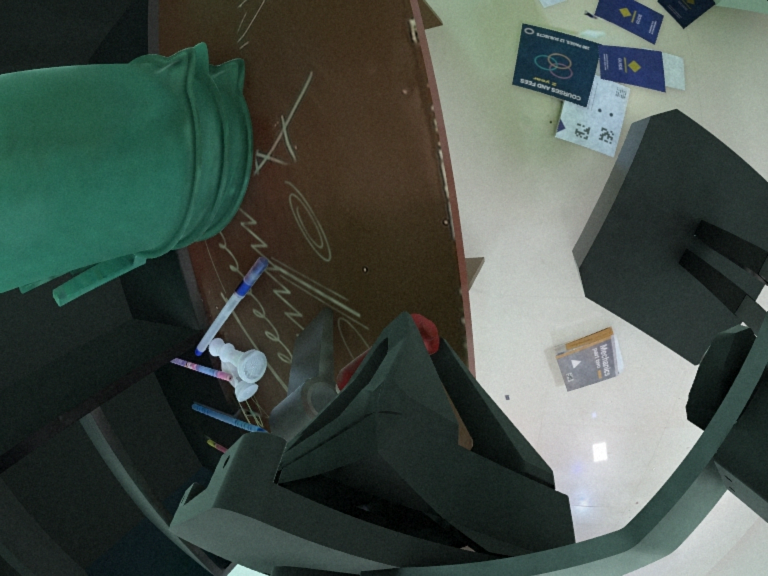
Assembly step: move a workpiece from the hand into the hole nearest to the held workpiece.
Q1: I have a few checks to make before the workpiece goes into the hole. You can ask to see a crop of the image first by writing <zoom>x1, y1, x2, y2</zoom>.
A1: <zoom>270, 340, 370, 440</zoom>
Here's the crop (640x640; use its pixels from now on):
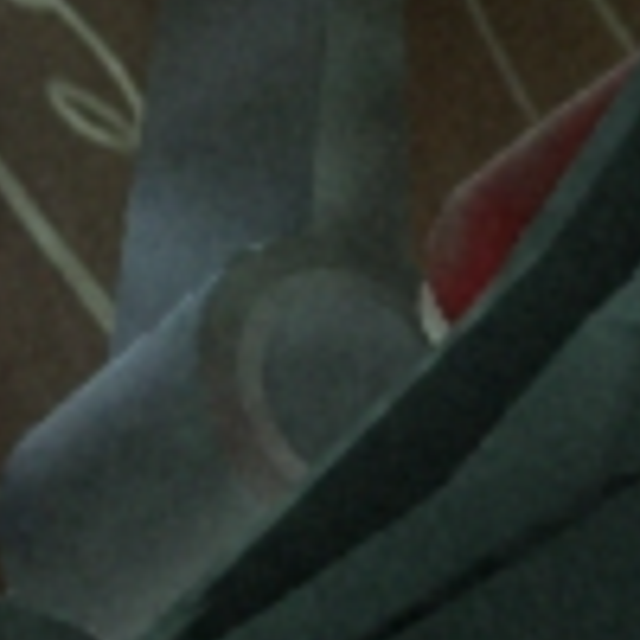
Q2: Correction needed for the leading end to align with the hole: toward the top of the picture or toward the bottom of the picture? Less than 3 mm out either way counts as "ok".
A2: ok
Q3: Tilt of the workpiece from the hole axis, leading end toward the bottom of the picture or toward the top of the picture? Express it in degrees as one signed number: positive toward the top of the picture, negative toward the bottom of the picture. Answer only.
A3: 1
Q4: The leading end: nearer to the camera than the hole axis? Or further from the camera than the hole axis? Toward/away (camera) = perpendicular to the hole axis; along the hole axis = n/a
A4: Further
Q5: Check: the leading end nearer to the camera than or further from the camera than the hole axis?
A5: Further
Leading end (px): [462, 316]
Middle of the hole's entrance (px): [358, 393]
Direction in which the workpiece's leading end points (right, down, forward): [-0.60, 0.55, 0.58]
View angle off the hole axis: 38°
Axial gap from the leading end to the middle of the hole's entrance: 13 mm
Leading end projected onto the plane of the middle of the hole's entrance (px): [384, 371]
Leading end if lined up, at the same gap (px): [436, 338]
